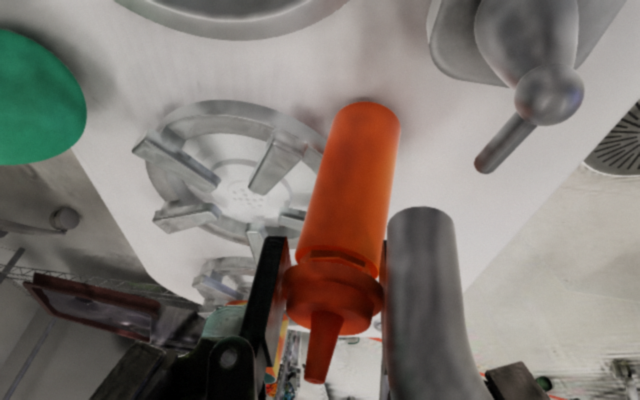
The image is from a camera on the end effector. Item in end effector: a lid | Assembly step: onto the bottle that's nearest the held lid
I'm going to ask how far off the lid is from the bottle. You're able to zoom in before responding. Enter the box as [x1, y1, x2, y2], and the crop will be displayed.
[170, 80, 490, 400]
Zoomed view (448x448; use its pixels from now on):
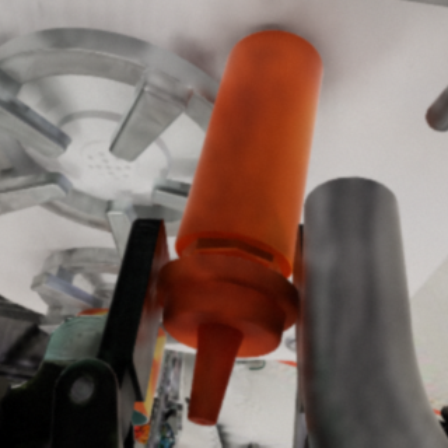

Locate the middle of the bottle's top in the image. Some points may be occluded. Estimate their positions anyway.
[229, 273]

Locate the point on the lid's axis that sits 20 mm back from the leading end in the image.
[216, 370]

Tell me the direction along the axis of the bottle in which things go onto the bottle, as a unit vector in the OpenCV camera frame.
[0.16, -0.78, 0.61]

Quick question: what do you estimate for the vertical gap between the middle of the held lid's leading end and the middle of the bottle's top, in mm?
13.4

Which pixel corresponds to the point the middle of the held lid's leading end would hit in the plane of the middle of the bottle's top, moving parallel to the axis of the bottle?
[235, 241]

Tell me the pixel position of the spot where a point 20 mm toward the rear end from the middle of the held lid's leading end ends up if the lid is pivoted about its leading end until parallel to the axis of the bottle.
[215, 371]

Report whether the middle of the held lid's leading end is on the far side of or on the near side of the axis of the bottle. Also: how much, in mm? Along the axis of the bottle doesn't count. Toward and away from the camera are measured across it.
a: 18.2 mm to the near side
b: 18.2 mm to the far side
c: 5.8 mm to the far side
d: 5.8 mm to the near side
a

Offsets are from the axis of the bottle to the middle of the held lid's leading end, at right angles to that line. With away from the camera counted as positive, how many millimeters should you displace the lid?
18.2 mm

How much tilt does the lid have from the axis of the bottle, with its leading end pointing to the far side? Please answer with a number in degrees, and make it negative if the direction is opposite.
+1

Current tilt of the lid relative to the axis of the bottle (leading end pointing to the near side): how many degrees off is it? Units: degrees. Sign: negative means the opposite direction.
-1
